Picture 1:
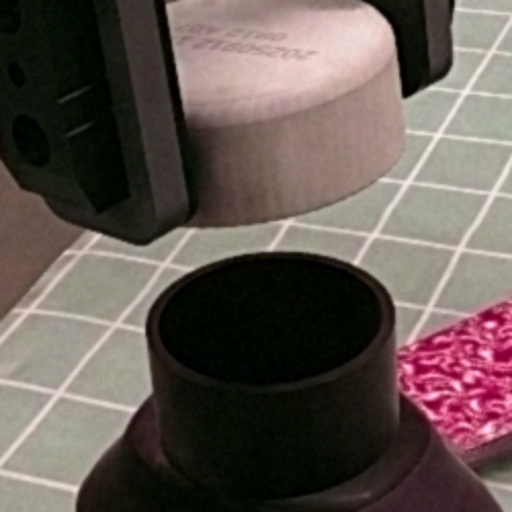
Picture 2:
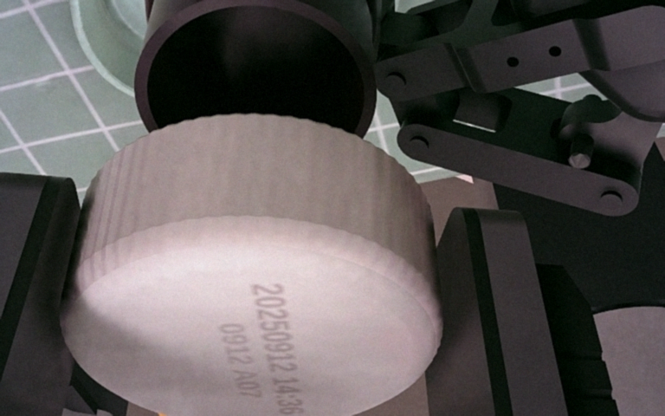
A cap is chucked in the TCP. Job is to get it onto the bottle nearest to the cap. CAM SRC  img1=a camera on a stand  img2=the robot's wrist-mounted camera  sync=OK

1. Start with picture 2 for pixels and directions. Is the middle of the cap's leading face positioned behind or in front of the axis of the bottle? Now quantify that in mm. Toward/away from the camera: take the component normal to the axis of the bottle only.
Behind, 0.3 mm
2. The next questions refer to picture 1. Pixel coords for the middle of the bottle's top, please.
(269, 316)
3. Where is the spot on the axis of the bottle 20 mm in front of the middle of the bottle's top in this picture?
(259, 189)
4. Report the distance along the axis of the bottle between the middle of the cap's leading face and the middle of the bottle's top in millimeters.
25.8 mm
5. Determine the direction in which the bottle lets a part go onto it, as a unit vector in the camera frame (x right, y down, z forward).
[0.09, 0.87, 0.49]
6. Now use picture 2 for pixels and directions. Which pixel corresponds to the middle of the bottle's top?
(256, 102)
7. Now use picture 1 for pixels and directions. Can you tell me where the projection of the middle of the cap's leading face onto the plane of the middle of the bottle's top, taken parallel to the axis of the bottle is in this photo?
(258, 321)
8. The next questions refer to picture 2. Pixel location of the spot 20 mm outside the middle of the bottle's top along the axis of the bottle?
(248, 200)
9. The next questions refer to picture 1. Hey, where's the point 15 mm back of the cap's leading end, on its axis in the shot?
(229, 47)
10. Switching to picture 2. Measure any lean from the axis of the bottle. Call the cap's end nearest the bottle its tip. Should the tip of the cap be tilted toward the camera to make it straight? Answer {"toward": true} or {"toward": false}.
{"toward": false}
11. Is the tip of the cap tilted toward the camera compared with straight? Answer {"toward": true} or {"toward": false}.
{"toward": true}
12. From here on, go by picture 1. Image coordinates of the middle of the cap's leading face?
(246, 155)
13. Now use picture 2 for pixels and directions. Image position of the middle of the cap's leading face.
(260, 236)
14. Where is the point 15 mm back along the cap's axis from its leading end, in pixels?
(254, 347)
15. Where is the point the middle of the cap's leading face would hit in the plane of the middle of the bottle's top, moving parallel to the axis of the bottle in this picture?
(269, 104)
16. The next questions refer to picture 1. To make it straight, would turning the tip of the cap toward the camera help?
No
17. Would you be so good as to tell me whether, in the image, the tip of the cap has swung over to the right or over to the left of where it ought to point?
It has swung 3.7° over to the right.
